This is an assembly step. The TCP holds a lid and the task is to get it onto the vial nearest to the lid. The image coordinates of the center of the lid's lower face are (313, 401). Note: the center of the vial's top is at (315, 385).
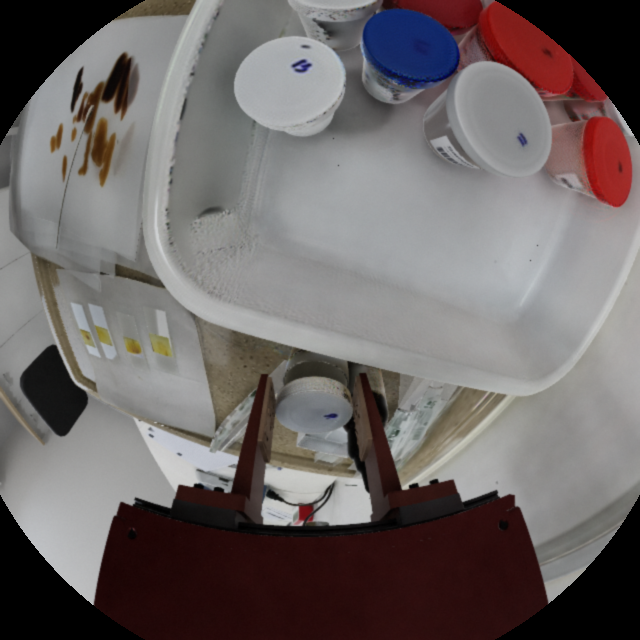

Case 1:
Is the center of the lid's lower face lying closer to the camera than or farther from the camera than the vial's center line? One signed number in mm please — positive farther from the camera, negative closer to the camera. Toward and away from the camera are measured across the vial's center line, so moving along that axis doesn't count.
3.8
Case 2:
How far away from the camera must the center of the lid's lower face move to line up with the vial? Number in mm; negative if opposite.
-3.8
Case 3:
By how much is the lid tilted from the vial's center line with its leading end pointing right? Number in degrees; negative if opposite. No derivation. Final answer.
-5
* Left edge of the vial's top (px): (282, 381)
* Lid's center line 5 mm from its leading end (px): (314, 408)
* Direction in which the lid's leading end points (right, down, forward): [-0.04, -0.56, 0.83]
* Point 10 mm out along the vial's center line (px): (314, 397)
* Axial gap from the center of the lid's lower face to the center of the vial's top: 9.7 mm
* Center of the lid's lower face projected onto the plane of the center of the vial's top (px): (315, 389)
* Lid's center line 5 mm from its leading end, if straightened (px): (313, 408)
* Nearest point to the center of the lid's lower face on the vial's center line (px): (314, 397)
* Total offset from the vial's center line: 3.8 mm
